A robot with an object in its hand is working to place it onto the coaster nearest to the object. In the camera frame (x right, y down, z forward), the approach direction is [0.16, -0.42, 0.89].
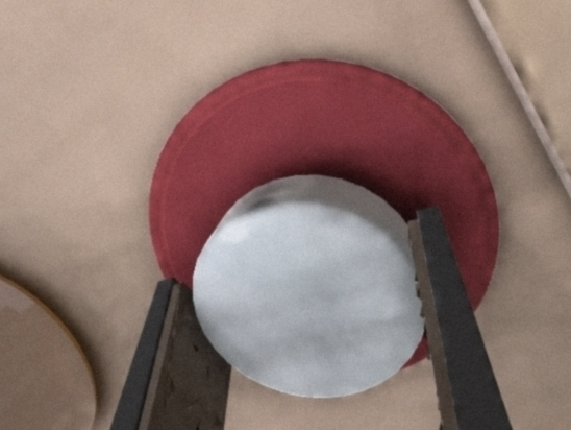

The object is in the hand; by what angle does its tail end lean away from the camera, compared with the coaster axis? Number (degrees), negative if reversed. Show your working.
If it were straight, the object would be seen about 30° from end-on
It's seen about 33° from end-on
Its tail end leans 33 - 30 = 3° farther from the camera, so its leading end points closer to the camera
=> 3

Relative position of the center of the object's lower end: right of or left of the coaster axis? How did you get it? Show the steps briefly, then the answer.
Leading end at [315, 272], coaster at [314, 244]
Gap along the axis ≈ 11.3 mm
Pushed straight on, it lands at [321, 251]
Its miss has a component of 8.7 px right
Scale that way ≈ 3.94 px/mm
Offset = 8.7 / 3.94 = 2.2 mm
=> right

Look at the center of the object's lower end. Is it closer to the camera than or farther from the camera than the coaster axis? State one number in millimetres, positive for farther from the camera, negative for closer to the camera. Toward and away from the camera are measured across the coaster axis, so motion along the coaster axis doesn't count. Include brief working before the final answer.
Leading end at [315, 272], coaster at [314, 244]
Gap along the axis ≈ 11.3 mm
Pushed straight on, it lands at [321, 251]
Its miss has a component of 4.4 px farther from the camera
Scale that way ≈ 3.49 px/mm
Offset = 4.4 / 3.49 = 1.3 mm
=> 1.3
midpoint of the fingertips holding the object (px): [309, 285]
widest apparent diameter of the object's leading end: 212 px
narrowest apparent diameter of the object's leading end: 178 px
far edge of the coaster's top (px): [274, 373]
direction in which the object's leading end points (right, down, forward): [0.15, -0.46, 0.87]
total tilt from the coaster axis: 3°
